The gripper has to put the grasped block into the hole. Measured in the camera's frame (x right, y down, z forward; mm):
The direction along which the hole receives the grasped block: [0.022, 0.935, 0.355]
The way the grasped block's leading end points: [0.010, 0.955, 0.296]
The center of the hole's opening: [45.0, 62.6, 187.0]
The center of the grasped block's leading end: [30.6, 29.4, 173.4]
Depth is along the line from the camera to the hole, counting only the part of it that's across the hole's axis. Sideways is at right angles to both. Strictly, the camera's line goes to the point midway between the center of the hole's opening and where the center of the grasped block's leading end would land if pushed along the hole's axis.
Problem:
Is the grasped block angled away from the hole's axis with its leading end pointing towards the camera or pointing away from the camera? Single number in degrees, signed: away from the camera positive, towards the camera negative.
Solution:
-4
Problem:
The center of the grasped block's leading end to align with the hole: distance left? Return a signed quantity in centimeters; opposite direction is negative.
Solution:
-1.30
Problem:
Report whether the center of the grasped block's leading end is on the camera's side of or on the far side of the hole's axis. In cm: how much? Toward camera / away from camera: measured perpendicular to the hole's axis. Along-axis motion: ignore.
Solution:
camera's side, 0.40 cm
